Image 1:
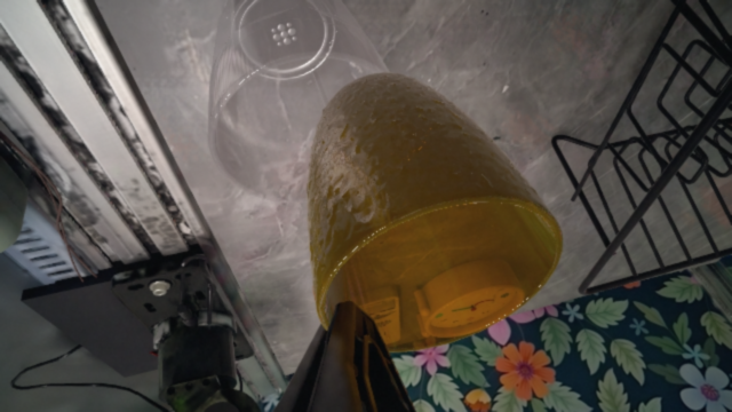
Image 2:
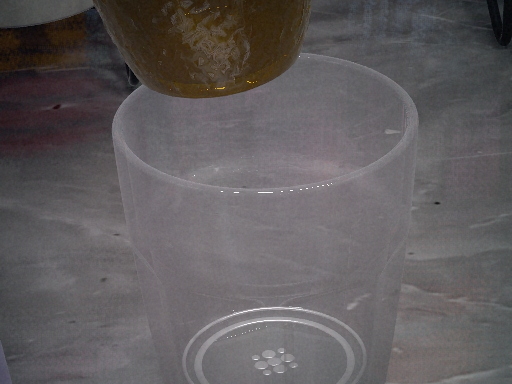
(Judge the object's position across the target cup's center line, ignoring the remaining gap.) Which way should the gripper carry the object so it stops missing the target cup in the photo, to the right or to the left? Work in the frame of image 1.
It should carry it to the left.
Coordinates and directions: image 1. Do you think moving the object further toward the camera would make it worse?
Yes
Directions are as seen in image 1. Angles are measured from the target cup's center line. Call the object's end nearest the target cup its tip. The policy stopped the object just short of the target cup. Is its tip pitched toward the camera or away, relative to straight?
Its tip is pitched away from the camera.
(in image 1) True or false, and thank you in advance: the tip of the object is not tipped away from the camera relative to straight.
False
